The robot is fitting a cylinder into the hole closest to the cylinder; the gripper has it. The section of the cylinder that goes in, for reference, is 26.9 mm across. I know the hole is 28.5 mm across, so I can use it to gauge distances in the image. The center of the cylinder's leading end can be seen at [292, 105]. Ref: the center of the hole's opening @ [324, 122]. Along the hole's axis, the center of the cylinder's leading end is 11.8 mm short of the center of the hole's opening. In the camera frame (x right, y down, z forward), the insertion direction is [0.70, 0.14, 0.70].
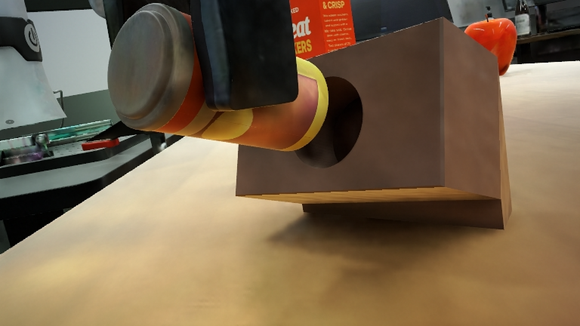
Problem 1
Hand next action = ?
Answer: Swing the cylinder's rear end 4° away from the camera, pivoting on its leading end. Shift the cylinder 1.9 mm down in the image and 2.9 mm towards the camera. Then push it straight in.
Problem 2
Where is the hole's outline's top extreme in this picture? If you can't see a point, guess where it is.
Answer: [338, 76]
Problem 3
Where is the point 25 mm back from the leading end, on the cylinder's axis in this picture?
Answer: [227, 88]
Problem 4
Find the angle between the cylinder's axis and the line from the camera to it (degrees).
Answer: 43
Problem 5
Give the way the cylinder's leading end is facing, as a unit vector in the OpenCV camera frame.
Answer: [0.66, 0.08, 0.75]
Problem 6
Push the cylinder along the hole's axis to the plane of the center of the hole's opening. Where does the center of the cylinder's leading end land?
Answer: [319, 114]
